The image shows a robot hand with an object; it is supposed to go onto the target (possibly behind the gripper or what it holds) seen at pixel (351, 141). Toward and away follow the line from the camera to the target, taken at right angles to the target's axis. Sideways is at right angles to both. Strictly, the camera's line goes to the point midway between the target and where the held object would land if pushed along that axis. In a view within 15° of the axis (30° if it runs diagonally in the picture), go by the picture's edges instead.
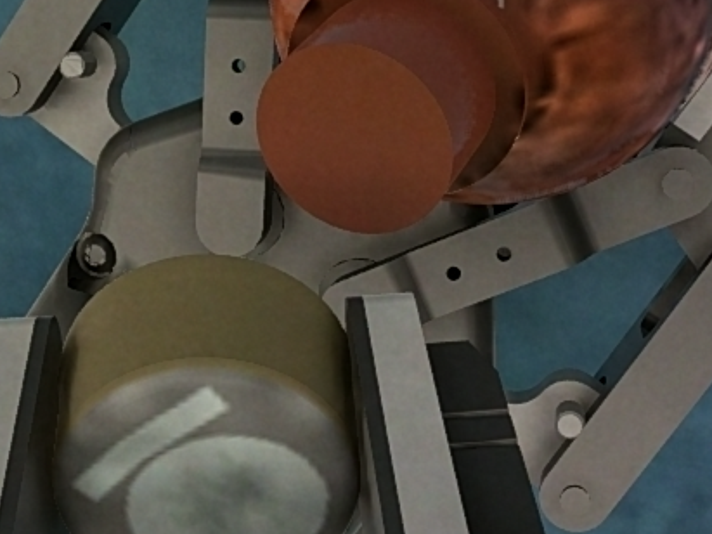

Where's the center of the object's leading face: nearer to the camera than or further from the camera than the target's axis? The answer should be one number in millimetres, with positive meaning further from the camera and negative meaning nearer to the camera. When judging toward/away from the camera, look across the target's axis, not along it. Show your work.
Leading end at (207, 376), target at (351, 141)
Gap along the axis ≈ 34.2 mm
Pushed straight on, it lands at (333, 222)
Its miss has a component of 73.3 px further from the camera
Scale that way ≈ 6.7 px/mm
Offset = 73.3 / 6.7 = 10.9 mm
=> 10.9
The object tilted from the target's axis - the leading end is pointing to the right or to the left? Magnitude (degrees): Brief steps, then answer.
Leading end at (207, 376)
10 mm back along its center line: (206, 438)
If it were straight, that would be at (161, 432)
The difference has a component of 38.1 px to the right
At about 10.16 px/mm, that's 38.1 / 10.16 = 3.8 mm
Its back end leans asin(3.8 / 10) = 22° that way, so its leading end points to the left
=> Left, 22°
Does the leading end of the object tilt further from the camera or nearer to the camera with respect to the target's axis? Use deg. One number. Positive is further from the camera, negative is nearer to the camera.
15
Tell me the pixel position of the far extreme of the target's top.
(297, 206)
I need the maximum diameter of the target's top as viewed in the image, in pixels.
211 px
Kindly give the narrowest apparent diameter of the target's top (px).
174 px
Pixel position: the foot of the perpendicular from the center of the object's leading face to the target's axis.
(222, 288)
